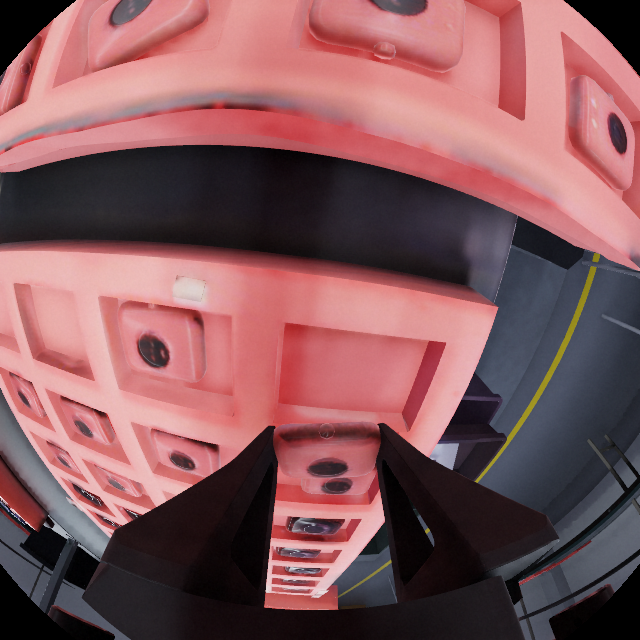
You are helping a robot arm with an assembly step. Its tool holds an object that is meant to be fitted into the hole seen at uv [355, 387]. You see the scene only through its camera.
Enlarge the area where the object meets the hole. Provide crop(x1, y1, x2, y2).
crop(80, 180, 460, 560)
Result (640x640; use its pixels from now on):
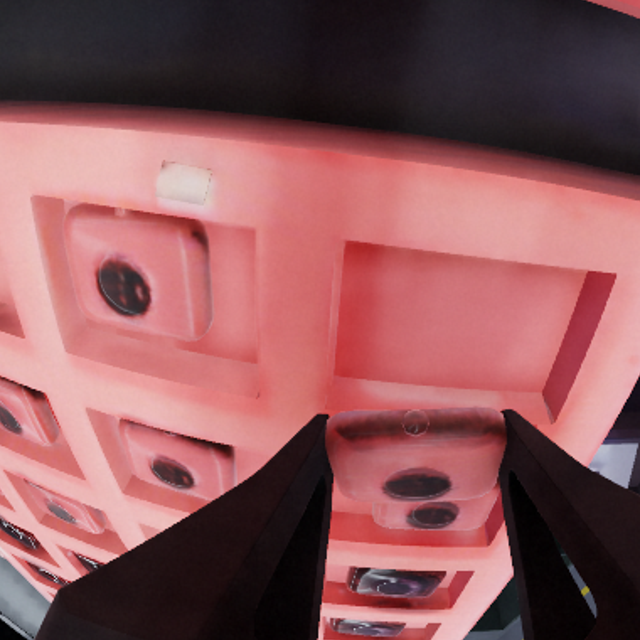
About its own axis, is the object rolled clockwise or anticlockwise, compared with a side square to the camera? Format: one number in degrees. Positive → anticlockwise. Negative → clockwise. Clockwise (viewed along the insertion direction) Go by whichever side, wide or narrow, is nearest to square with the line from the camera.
0
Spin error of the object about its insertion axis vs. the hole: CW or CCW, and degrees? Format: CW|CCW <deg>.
CCW 10
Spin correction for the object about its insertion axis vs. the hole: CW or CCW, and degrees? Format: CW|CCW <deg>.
CW 10
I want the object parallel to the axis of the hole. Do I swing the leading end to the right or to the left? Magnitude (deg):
1° left
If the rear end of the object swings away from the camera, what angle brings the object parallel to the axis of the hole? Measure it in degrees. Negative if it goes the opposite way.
-9
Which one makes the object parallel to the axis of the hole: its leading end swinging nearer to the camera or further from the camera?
Further
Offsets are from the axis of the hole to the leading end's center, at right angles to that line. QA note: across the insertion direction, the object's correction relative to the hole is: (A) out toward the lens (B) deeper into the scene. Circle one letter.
A
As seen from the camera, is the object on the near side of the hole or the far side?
far
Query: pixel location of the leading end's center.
[415, 446]
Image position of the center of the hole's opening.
[463, 349]
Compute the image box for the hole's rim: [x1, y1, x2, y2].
[323, 237, 618, 425]
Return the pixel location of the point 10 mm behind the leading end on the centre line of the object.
[416, 481]
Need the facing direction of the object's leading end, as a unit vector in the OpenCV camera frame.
[-0.01, -0.54, 0.84]
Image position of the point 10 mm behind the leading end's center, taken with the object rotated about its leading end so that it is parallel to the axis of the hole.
[416, 478]
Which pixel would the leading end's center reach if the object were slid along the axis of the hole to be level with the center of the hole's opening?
[414, 424]
